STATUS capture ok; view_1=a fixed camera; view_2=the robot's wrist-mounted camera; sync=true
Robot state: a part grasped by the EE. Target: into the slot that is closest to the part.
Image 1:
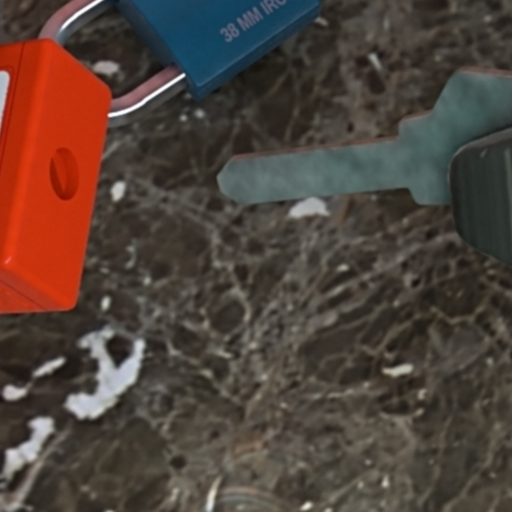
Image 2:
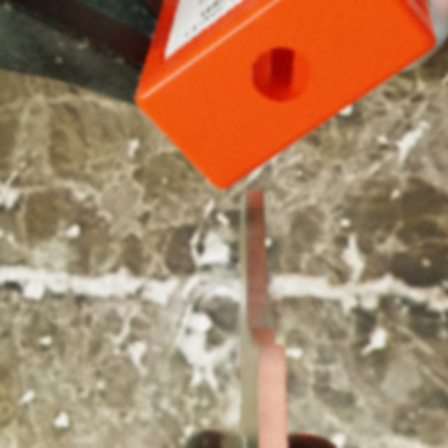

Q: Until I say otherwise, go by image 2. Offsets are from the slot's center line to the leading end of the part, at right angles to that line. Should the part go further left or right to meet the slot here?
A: right

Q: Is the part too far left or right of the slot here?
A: left

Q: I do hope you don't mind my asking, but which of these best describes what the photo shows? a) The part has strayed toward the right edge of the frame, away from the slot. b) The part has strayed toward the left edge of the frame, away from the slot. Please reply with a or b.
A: b

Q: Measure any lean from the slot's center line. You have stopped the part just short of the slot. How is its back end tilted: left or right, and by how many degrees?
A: Right, 3.4°

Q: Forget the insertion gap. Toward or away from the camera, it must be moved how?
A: Toward the camera
